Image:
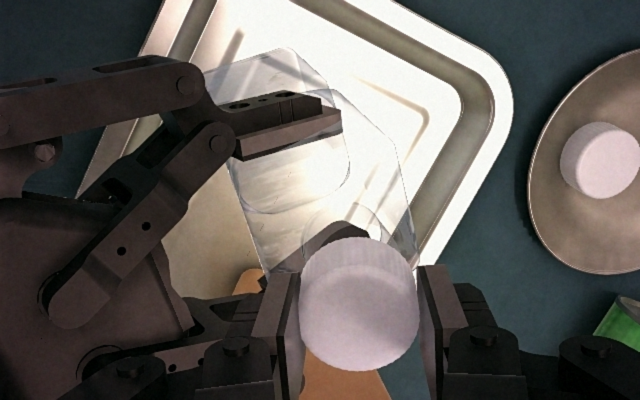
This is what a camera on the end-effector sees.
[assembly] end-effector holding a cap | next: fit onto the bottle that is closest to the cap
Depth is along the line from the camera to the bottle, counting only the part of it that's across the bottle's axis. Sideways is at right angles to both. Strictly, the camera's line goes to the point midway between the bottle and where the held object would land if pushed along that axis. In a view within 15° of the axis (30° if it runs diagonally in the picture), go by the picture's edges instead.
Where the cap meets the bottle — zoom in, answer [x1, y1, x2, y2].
[170, 120, 410, 360]
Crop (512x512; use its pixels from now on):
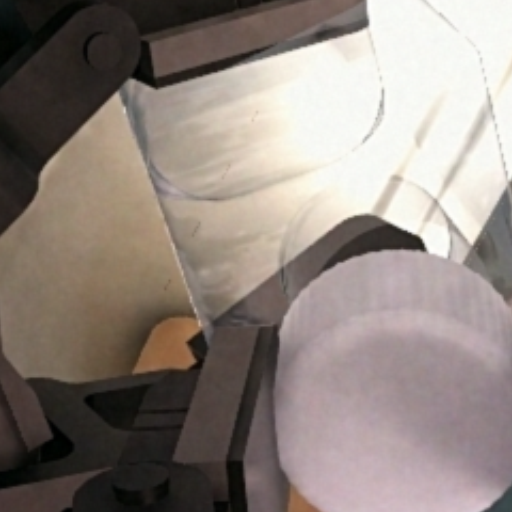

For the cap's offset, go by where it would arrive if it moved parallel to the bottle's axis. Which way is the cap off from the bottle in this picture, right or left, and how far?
Left, 3.0 mm

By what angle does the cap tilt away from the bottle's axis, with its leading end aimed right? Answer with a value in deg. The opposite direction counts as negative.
14

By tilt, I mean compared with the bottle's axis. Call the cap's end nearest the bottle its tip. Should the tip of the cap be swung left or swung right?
It should be swung left.

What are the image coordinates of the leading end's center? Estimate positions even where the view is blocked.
(399, 359)

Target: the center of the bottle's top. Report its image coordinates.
(365, 256)

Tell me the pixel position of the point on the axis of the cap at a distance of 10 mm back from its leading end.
(400, 404)

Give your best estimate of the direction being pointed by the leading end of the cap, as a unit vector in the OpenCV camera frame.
[0.04, -0.39, 0.92]

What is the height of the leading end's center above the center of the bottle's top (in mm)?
27.0

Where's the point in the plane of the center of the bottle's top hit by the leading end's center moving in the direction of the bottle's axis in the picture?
(342, 261)
